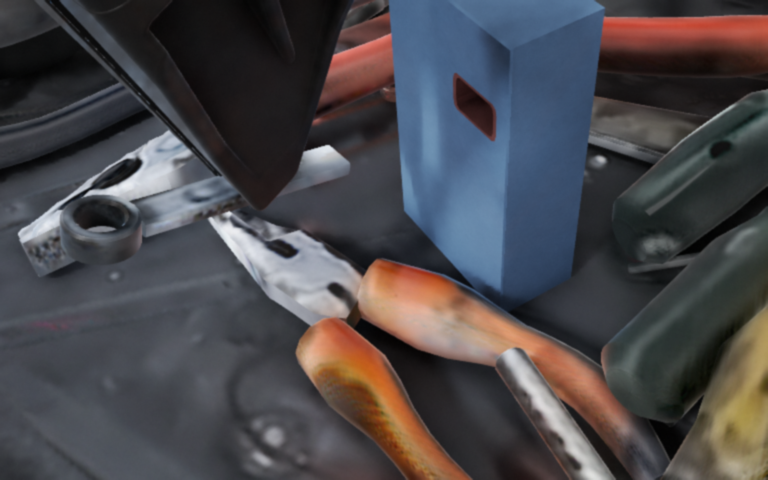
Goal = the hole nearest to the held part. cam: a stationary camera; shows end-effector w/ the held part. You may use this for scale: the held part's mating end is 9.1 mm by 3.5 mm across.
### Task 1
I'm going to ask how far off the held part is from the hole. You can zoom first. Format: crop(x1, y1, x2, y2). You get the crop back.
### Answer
crop(200, 0, 520, 320)
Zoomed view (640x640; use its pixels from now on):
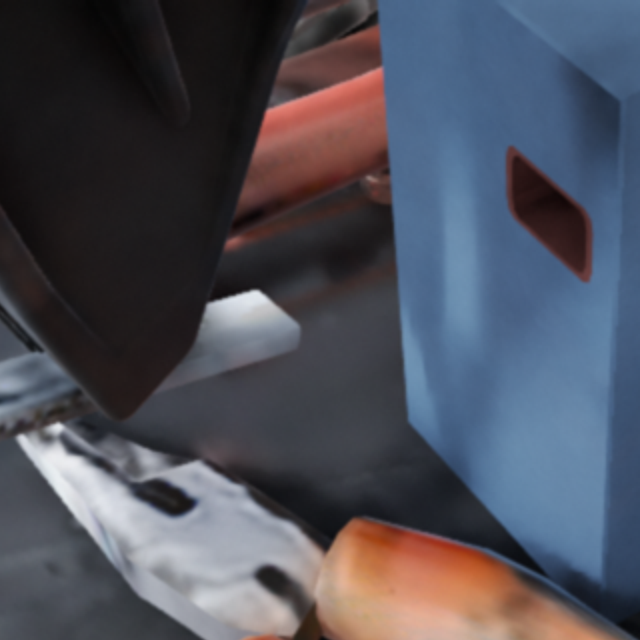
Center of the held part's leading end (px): (276, 319)
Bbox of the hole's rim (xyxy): [511, 150, 586, 278]
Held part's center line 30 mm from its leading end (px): (51, 386)
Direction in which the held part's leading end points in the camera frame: [0.76, -0.29, 0.58]
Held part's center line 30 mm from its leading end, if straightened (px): (39, 427)
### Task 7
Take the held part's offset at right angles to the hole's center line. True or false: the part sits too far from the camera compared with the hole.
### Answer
True
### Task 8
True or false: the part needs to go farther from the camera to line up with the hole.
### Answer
False
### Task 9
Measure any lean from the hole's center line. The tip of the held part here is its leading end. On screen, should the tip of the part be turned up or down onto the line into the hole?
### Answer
up
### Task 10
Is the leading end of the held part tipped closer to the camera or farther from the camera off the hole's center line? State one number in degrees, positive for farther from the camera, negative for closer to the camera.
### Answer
17
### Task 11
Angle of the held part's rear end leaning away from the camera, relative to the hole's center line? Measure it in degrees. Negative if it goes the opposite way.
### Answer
-17
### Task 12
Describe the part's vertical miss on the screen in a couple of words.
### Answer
Too far up
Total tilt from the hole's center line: 18 degrees
